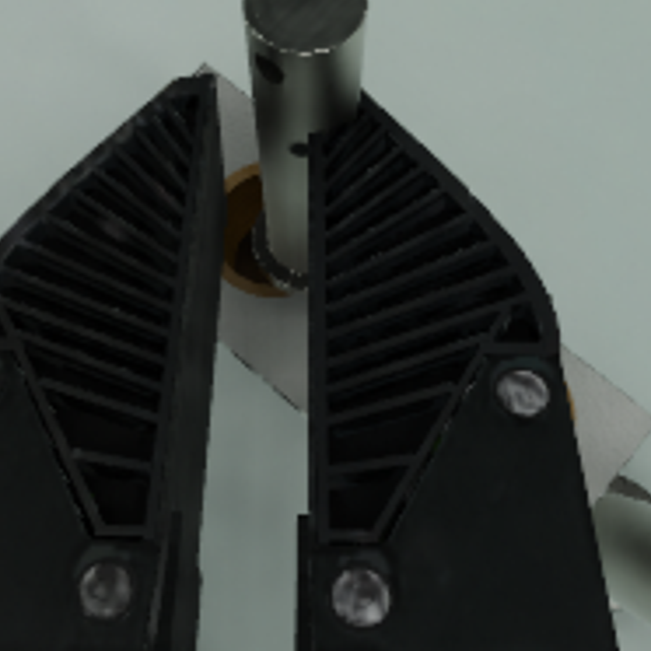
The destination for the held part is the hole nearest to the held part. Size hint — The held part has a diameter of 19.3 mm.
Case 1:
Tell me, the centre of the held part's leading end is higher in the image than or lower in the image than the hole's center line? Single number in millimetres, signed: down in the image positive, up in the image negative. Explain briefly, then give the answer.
Leading end at (307, 244), hole at (272, 228)
Gap along the axis ≈ 3.6 mm
Pushed straight in, it lands at (308, 247)
Its miss has a component of 20.1 px down in the image
Scale that way ≈ 5.54 px/mm
Offset = 20.1 / 5.54 = 3.6 mm
Answer: 3.6

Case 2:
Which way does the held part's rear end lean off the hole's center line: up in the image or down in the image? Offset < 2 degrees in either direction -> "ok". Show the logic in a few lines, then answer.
Leading end at (307, 244)
50 mm back along its center line: (305, 76)
If it were straight, that would be at (303, 164)
The difference has a component of 91.6 px up in the image
At about 8.05 px/mm, that's 91.6 / 8.05 = 11.4 mm
Its rear end leans asin(11.4 / 50) = 13° that way, so its leading end points down in the image
Answer: Up
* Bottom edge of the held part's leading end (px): (308, 296)
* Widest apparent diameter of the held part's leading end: 112 px
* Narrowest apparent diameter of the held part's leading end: 102 px
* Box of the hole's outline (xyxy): [214, 172, 330, 285]
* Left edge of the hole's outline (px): (214, 228)
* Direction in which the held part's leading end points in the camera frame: [0.06, 0.42, 0.90]
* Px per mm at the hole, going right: 5.6
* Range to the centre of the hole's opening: 15.5 cm
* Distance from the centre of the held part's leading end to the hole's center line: 7.3 mm
